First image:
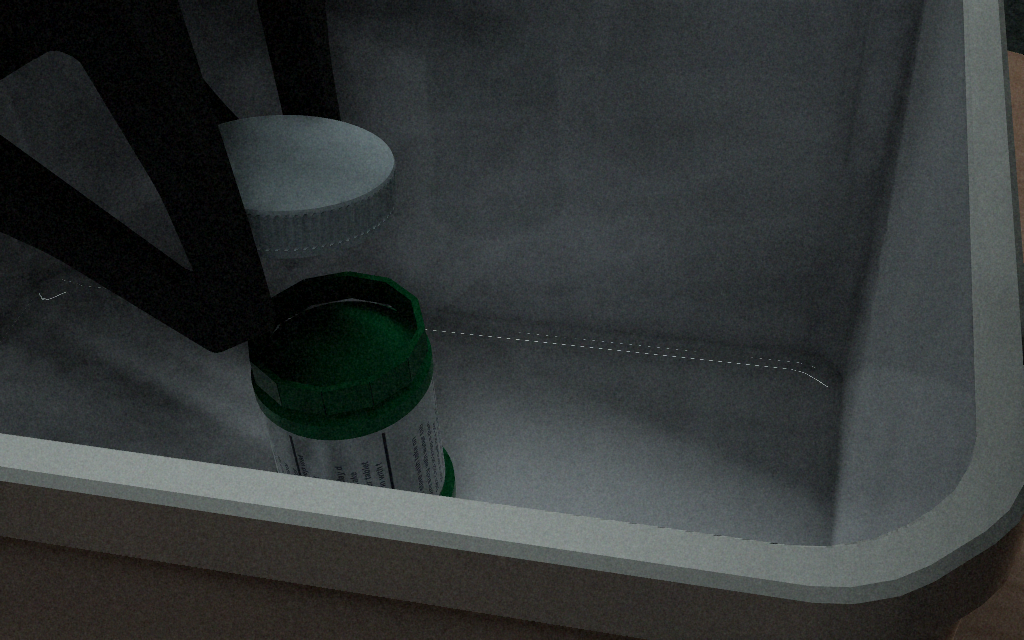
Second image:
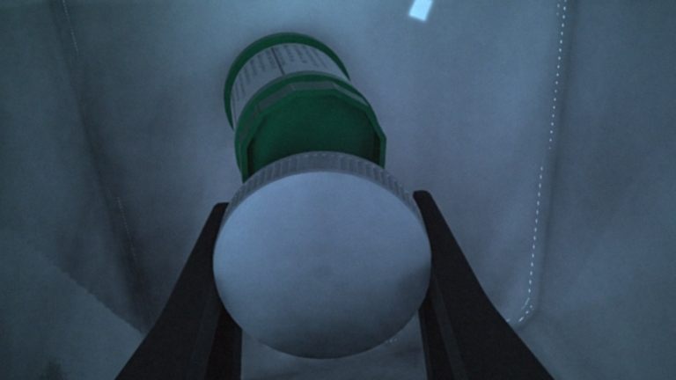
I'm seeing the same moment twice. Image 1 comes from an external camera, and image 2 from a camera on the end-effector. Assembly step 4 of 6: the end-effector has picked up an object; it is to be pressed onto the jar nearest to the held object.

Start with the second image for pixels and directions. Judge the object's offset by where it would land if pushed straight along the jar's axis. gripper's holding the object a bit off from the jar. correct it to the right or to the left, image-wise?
to the right
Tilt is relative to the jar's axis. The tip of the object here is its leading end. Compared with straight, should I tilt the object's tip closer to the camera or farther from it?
Closer to the camera.
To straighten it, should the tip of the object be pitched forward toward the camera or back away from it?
The tip should be pitched forward toward the camera.
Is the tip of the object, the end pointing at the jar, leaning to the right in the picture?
Yes
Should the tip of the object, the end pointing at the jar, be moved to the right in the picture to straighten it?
No
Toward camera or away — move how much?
5.8 mm toward the camera.
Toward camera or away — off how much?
5.8 mm away from the camera.
